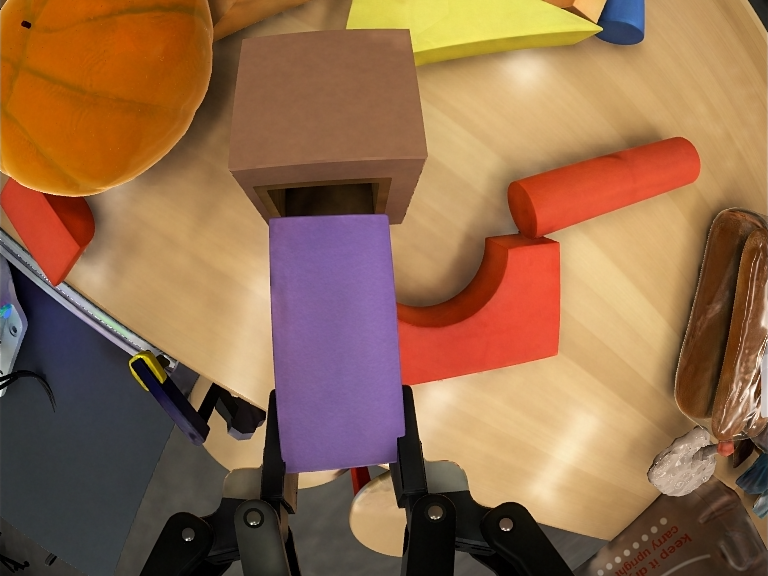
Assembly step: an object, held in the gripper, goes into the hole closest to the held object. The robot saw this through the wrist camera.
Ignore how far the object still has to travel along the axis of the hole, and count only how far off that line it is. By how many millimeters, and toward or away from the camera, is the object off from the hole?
7.1 mm toward the camera.
